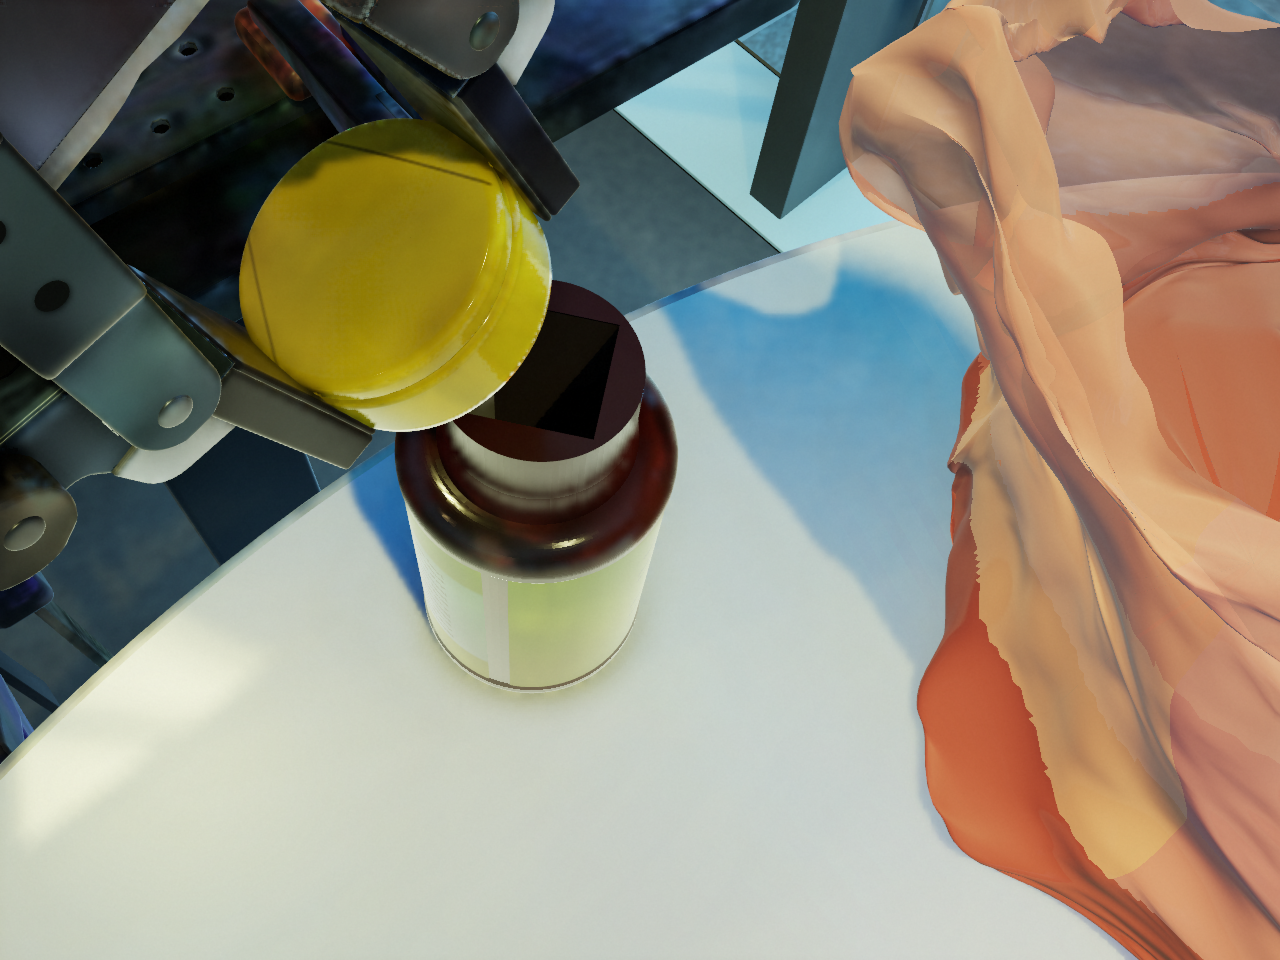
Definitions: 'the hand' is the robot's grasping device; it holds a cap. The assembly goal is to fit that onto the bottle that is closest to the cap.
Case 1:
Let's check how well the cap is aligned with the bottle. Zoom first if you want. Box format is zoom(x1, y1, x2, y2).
zoom(180, 0, 850, 670)
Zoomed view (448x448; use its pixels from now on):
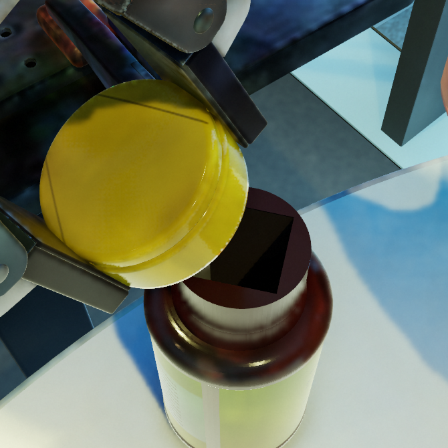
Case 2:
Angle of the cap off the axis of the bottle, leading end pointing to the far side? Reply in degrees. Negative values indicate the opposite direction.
6
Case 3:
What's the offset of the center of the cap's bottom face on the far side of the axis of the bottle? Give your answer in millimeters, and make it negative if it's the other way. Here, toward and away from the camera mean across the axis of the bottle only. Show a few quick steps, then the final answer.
Leading end at (162, 199), bottle at (241, 245)
Gap along the axis ≈ 15.3 mm
Pushed straight on, it lands at (167, 236)
Its miss has a component of 11.5 px to the far side
Scale that way ≈ 3.73 px/mm
Offset = 11.5 / 3.73 = 3.1 mm
So: 3.1
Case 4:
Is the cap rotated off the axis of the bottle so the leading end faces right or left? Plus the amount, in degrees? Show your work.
Leading end at (162, 199)
10 mm back along its center line: (137, 179)
If it were straight, that would be at (158, 172)
The difference has a component of 21.2 px left
At about 5.03 px/mm, that's 21.2 / 5.03 = 4.2 mm
Its upper end leans asin(4.2 / 10) = 25° that way, so its leading end points right
So: right, 25°
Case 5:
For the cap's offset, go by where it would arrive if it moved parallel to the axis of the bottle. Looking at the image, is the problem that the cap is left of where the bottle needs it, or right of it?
It's left of it.
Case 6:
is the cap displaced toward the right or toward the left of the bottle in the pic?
toward the left
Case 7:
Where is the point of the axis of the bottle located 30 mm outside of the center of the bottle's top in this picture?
(244, 168)
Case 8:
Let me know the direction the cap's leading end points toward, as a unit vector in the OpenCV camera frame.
[0.32, 0.28, 0.90]
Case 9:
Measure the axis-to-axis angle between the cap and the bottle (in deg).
26°
